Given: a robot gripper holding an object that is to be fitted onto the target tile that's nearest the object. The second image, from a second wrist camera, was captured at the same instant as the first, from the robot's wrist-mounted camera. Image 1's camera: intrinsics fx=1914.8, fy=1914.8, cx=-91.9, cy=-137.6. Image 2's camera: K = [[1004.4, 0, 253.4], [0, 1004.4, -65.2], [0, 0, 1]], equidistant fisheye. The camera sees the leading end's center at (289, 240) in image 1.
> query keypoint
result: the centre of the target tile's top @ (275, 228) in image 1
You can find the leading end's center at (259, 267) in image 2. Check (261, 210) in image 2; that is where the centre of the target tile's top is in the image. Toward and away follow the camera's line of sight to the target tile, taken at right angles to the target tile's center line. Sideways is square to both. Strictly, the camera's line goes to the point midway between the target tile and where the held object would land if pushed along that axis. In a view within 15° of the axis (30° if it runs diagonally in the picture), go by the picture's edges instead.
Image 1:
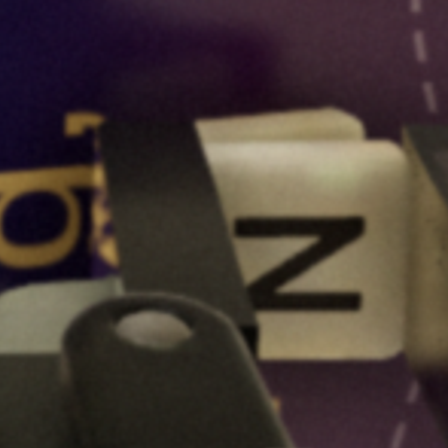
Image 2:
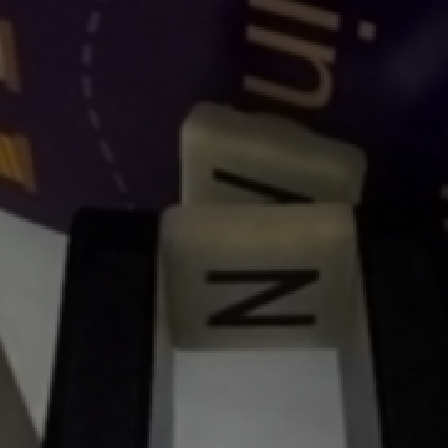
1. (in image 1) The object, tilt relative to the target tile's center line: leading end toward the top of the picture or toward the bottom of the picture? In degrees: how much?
17° up
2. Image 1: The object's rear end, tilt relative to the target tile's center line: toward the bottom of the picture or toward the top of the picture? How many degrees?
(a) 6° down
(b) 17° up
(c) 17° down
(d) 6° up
c
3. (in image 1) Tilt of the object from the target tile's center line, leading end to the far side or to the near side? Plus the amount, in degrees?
15° to the far side
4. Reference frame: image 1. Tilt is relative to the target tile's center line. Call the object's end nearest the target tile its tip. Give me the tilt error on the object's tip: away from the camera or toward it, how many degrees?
Away from the camera, 15°
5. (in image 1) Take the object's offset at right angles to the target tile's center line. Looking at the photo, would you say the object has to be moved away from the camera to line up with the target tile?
Yes
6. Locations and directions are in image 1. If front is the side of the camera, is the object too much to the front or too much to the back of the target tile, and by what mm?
Too much to the front, 2.6 mm.
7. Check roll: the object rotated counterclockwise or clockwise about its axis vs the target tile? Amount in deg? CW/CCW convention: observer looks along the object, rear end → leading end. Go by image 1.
3° counterclockwise
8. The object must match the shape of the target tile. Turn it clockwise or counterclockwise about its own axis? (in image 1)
clockwise
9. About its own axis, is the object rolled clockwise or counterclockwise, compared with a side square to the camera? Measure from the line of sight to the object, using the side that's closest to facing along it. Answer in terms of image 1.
clockwise
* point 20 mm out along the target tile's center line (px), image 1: (401, 308)
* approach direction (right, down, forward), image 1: [-0.34, -0.15, 0.93]
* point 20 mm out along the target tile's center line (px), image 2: (186, 359)
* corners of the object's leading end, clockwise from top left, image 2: (161, 202), (359, 200), (346, 322), (171, 324)
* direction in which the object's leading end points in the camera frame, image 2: [-0.02, -0.49, 0.87]
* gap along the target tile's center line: 6.2 mm
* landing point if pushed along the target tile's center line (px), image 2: (280, 224)
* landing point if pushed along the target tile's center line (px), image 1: (254, 217)
